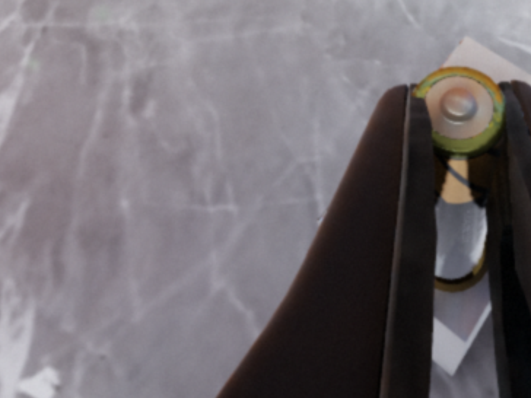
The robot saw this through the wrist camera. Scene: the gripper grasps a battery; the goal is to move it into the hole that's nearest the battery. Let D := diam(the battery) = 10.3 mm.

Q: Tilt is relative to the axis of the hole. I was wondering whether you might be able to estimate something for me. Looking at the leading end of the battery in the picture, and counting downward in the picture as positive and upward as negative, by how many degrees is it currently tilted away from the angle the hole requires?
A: +4°
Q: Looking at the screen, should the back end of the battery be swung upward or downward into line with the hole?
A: downward
